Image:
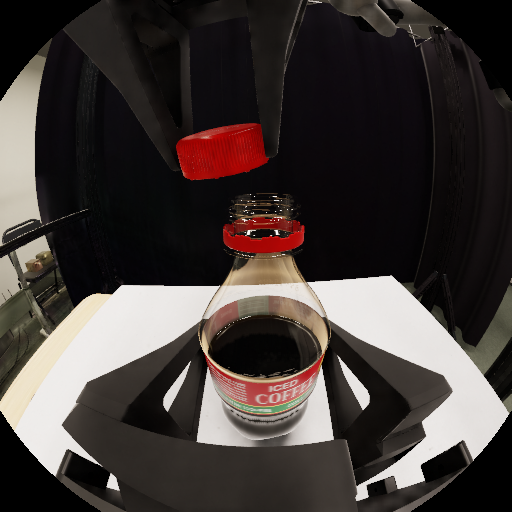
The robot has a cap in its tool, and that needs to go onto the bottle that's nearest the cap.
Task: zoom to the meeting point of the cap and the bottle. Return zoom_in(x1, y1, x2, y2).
zoom_in(110, 60, 330, 280)
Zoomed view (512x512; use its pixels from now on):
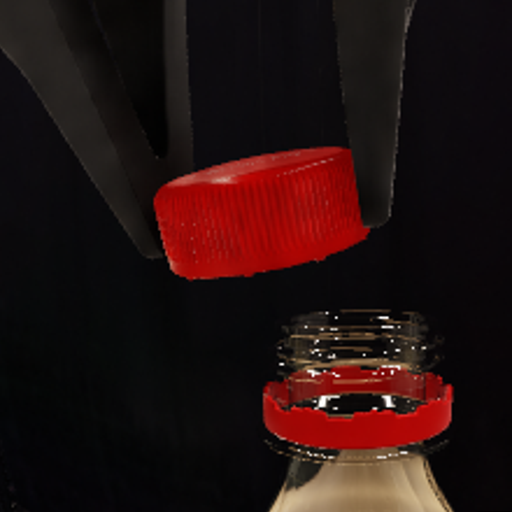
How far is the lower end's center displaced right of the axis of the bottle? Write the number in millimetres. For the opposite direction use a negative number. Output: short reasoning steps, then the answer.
Lower end at [269, 243], bottle at [355, 316]
Gap along the axis ≈ 11.8 mm
Pushed straight on, it lands at [273, 320]
Its miss has a component of 82.2 px left
Scale that way ≈ 6.59 px/mm
Offset = 82.2 / 6.59 = 12.5 mm
So: -12.5
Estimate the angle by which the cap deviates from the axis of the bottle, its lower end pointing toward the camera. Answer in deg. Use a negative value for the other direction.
-18
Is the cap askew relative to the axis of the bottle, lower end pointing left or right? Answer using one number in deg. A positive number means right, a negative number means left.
+7
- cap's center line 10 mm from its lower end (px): [257, 179]
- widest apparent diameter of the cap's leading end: 202 px
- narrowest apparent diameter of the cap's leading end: 50 px
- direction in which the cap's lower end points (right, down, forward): [0.13, 0.74, 0.66]
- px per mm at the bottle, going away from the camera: 0.9
